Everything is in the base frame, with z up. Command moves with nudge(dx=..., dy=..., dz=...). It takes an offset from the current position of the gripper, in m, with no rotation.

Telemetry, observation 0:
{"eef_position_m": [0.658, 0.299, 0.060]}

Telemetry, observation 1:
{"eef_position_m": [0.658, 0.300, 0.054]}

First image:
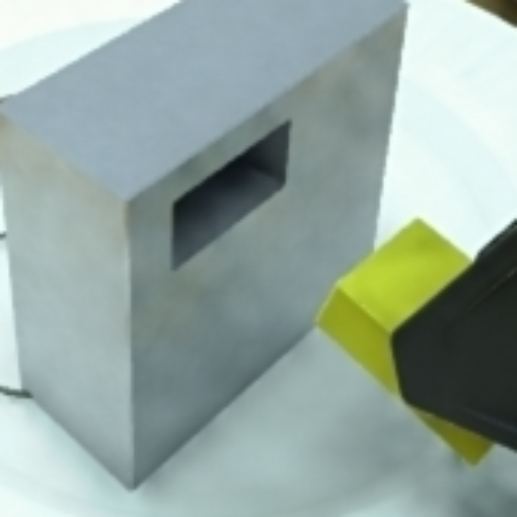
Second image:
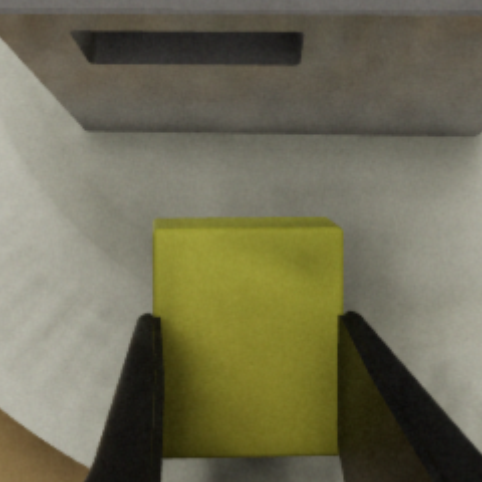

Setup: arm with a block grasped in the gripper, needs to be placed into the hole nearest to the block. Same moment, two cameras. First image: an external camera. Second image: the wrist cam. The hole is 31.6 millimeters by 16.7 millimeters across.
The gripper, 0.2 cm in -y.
nudge(dx=0.000, dy=-0.002, dz=0.000)
